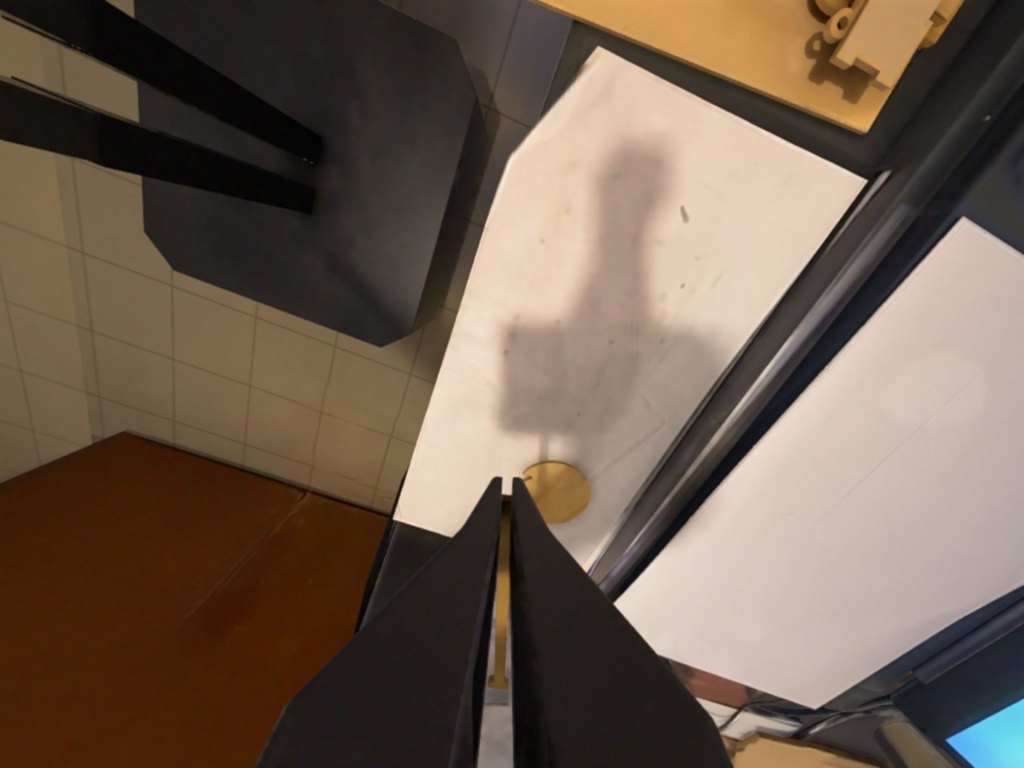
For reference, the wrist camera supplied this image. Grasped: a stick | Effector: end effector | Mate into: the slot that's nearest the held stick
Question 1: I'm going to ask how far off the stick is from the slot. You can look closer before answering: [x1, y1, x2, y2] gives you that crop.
[410, 628, 550, 768]
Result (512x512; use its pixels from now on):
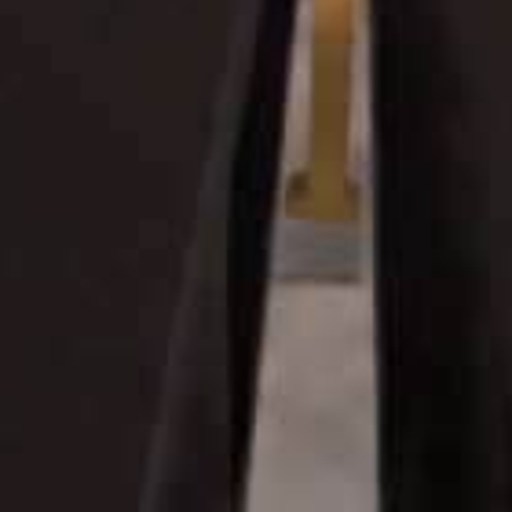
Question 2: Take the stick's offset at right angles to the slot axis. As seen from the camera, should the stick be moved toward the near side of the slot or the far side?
far
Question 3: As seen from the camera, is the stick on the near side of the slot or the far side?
near
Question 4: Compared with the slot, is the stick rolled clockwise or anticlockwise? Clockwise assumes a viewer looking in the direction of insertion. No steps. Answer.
clockwise
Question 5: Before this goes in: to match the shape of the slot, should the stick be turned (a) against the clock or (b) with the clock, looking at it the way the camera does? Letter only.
a
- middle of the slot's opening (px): (316, 255)
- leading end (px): (323, 208)
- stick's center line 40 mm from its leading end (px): (330, 14)
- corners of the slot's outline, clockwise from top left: (272, 227), (362, 229), (362, 284), (268, 281)
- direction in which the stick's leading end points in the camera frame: [-0.04, 0.93, 0.36]
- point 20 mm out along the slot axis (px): (321, 172)
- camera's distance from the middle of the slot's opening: 22.8 cm
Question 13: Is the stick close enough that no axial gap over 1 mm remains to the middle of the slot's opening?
no
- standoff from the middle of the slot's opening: 21 mm
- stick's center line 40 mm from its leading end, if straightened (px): (335, 14)
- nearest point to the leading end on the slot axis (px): (321, 167)
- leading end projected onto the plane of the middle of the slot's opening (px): (317, 297)
